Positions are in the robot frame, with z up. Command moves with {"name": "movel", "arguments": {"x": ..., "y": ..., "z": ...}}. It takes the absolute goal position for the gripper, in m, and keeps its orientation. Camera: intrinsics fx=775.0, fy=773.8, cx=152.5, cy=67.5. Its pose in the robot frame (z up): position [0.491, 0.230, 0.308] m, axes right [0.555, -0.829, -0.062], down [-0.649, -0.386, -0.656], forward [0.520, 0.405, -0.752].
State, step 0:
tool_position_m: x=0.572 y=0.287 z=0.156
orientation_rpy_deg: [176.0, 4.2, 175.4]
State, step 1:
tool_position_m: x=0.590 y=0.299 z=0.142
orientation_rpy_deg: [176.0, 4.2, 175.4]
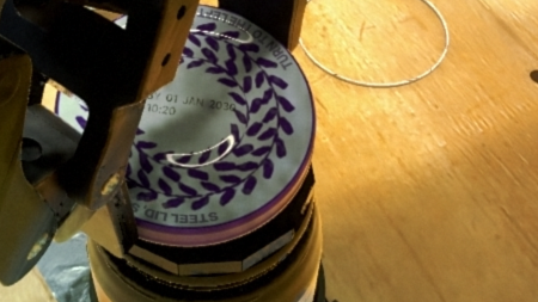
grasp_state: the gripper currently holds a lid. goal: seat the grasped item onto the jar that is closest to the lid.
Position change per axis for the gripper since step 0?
x=0.018 y=0.012 z=-0.014
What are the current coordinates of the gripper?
x=0.590 y=0.299 z=0.142
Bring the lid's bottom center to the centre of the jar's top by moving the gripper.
{"name": "movel", "arguments": {"x": 0.590, "y": 0.294, "z": 0.127}}
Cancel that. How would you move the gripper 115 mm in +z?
{"name": "movel", "arguments": {"x": 0.590, "y": 0.299, "z": 0.257}}
